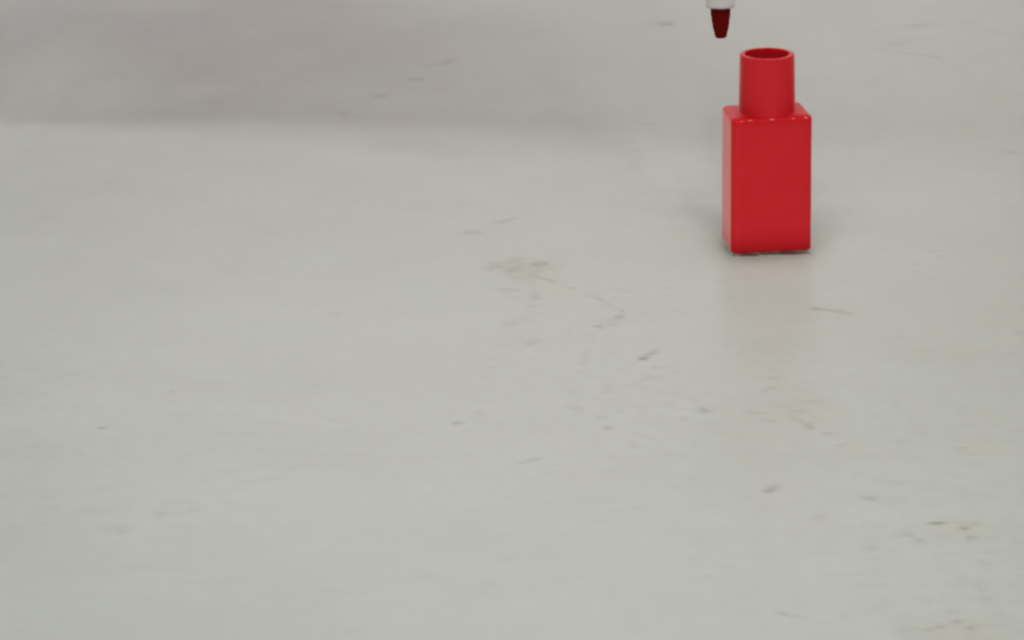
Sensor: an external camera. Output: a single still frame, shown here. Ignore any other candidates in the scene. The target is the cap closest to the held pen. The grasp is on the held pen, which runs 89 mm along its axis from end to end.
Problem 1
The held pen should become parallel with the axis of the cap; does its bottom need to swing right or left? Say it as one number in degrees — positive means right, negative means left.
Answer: -1
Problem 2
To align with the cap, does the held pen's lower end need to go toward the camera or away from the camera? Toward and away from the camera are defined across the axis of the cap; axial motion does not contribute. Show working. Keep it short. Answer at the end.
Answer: Bottom at (720, 37), cap at (767, 53)
Gap along the axis ≈ 3.7 mm
Pushed straight in, it lands at (720, 59)
Its miss has a component of 5.9 px toward the camera
Scale that way ≈ 1.36 px/mm
Offset = 5.9 / 1.36 = 4.3 mm
Final answer: Away
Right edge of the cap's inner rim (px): (789, 53)
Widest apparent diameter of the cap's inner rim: 44 px
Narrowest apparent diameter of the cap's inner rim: 10 px
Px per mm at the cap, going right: 6.0
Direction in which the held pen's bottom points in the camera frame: [0.03, 0.96, 0.28]
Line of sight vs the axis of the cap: 77°
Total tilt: 1°
